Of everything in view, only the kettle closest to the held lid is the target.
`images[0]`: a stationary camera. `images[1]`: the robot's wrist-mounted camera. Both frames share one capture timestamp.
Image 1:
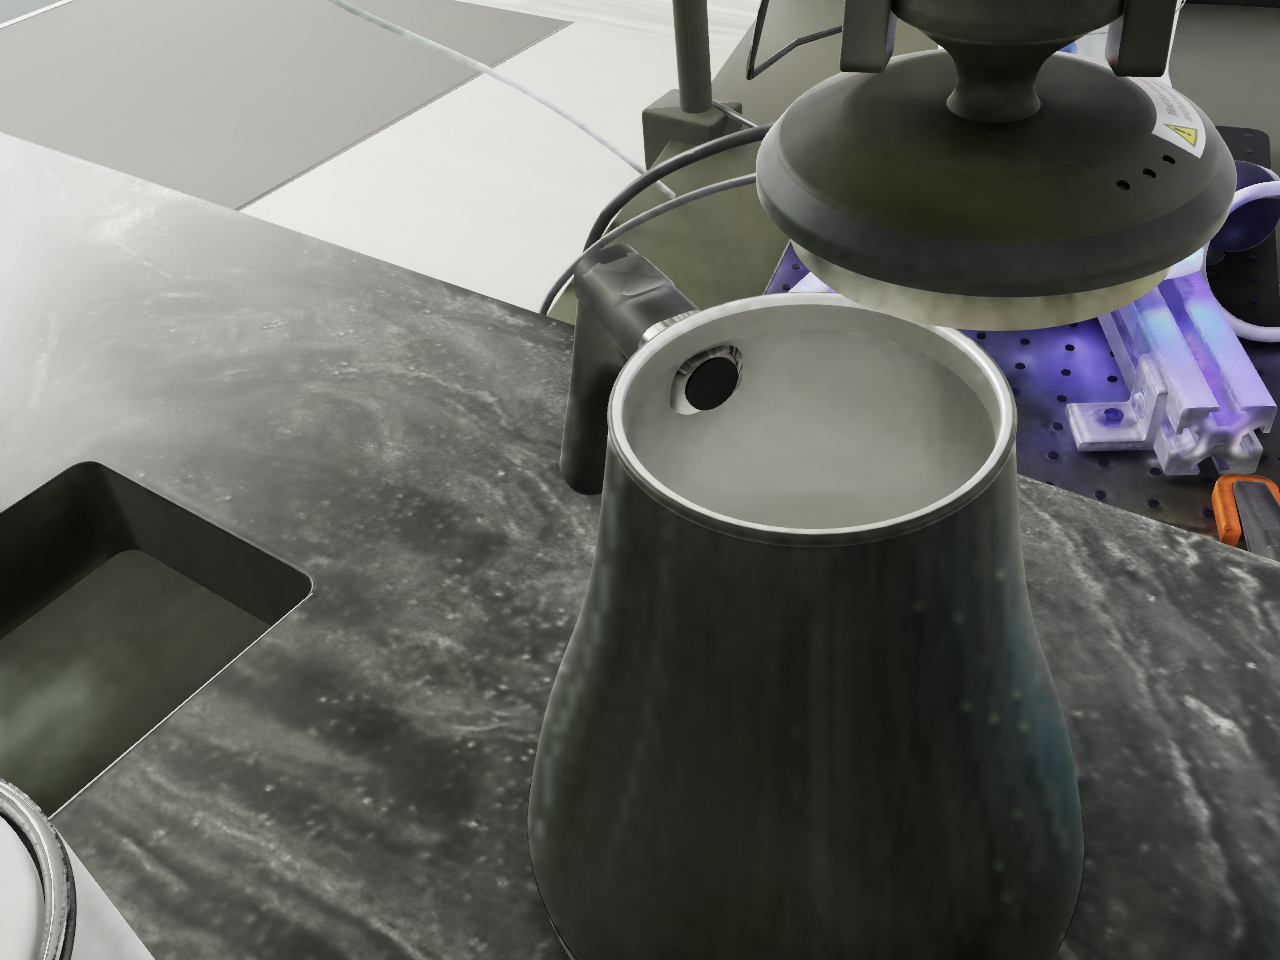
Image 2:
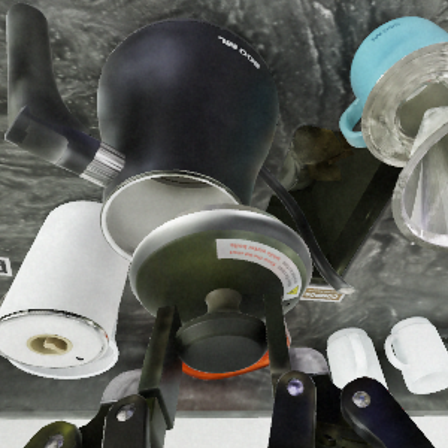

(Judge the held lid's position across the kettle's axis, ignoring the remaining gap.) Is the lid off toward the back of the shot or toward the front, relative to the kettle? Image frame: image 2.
Toward the front

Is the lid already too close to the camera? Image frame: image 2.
Yes

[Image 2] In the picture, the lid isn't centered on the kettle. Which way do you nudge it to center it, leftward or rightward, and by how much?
Leftward, 25.2 mm

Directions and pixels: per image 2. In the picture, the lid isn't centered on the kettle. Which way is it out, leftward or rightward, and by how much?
Rightward, 25.2 mm

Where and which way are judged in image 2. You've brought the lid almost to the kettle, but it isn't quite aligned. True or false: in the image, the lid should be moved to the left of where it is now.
True
